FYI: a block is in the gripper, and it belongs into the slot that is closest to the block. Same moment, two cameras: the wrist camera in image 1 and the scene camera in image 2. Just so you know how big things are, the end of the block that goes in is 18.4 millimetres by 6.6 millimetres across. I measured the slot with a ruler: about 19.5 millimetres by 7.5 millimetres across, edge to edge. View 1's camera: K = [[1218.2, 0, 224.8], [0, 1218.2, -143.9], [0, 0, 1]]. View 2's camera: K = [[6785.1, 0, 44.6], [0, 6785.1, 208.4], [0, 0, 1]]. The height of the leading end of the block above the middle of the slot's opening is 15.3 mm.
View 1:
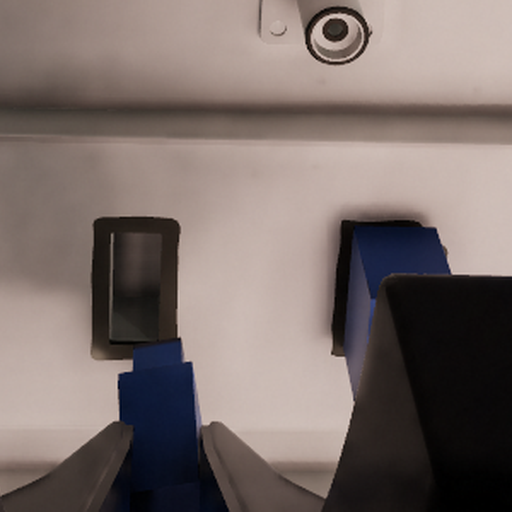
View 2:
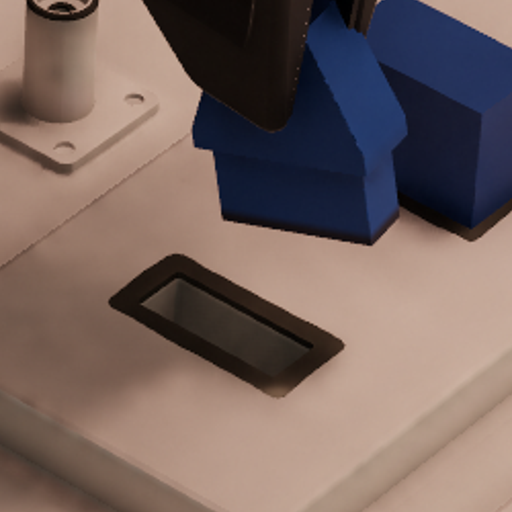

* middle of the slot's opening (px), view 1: (134, 289)
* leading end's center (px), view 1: (167, 404)
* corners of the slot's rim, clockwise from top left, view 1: (109, 232), (162, 232), (159, 345), (108, 345)
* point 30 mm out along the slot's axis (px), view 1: (126, 447)
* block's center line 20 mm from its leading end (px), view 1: (166, 495)
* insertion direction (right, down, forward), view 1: [-0.04, -0.30, 0.95]
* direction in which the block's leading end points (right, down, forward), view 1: [-0.04, -0.09, 1.00]
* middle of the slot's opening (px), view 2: (225, 323)
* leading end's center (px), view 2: (310, 218)
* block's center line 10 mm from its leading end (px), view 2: (299, 138)
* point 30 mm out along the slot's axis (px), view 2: (239, 104)
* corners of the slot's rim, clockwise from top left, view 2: (134, 301), (178, 270), (316, 345), (273, 378)
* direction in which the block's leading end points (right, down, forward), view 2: [0.14, 0.86, 0.50]
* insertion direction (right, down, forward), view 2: [-0.03, 0.79, 0.62]
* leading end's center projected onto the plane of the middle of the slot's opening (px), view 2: (302, 328)
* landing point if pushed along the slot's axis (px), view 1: (168, 328)
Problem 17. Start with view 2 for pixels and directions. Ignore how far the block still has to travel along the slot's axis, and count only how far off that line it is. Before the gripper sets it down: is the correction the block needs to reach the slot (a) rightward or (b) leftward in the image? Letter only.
b
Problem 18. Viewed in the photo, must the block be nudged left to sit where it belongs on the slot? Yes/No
Yes
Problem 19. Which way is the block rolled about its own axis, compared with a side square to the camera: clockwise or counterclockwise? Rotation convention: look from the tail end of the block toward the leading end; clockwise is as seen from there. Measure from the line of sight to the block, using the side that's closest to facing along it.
clockwise
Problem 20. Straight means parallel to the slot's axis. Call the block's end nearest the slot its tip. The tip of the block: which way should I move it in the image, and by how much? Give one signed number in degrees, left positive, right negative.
10°
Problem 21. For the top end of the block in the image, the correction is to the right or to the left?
right
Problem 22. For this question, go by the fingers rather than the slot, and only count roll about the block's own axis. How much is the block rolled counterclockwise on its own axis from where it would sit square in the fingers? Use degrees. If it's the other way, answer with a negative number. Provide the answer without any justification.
11
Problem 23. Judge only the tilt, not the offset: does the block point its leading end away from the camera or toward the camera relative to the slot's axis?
toward
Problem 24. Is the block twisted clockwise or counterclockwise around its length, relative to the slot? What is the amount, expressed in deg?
counterclockwise, 10°
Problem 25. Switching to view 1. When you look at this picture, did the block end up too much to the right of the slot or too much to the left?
right
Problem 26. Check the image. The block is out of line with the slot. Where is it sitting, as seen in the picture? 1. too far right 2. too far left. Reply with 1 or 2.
1
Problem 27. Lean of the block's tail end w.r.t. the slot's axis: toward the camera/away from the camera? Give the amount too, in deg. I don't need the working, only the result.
toward, 13°
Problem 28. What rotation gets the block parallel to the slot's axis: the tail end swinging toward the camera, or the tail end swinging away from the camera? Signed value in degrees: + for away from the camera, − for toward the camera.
13
